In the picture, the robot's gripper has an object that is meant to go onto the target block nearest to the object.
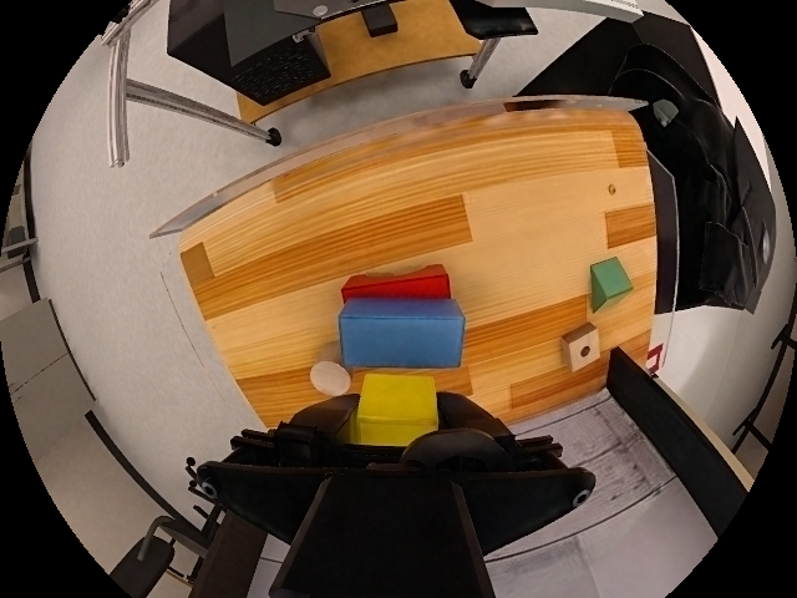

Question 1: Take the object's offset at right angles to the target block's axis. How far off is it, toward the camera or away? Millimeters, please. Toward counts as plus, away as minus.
-20.7 mm
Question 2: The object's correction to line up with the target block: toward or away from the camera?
Toward
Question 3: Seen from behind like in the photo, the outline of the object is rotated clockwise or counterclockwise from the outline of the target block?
clockwise
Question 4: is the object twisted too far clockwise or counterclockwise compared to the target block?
clockwise
